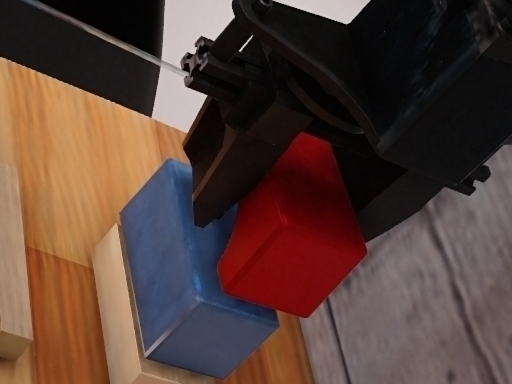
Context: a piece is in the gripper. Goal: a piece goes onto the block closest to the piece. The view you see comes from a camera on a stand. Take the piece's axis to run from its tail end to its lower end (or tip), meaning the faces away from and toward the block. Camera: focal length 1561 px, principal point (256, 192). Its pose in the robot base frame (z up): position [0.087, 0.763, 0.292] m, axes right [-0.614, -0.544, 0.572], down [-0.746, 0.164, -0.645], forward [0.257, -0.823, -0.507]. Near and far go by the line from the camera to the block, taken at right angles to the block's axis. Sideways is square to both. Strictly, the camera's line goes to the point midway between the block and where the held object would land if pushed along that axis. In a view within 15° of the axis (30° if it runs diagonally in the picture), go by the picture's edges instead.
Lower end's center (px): (243, 230)
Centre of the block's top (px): (224, 238)
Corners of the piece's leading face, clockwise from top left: (182, 143), (262, 172), (307, 322), (221, 295)
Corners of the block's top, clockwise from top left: (167, 153), (246, 182), (285, 328), (199, 301)
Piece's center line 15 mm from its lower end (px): (272, 196)
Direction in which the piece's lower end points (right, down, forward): [-0.57, 0.66, 0.50]
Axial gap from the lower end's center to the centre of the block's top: 8.2 mm
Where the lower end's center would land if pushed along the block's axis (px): (227, 248)
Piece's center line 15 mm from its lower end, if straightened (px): (273, 197)
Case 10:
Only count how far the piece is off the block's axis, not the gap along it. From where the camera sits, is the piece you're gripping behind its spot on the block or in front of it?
In front
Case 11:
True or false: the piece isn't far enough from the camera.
True
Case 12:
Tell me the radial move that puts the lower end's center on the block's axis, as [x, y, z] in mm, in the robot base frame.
[3.2, -2.0, 0.0]
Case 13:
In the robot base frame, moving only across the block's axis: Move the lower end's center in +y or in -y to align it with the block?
-y
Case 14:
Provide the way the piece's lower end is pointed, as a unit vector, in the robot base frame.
[-0.01, 0.00, -1.00]
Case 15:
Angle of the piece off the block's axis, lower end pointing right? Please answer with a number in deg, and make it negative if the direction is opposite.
0.7
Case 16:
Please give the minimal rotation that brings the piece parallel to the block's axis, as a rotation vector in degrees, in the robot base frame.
[0, -1, 0]
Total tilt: 0.8°
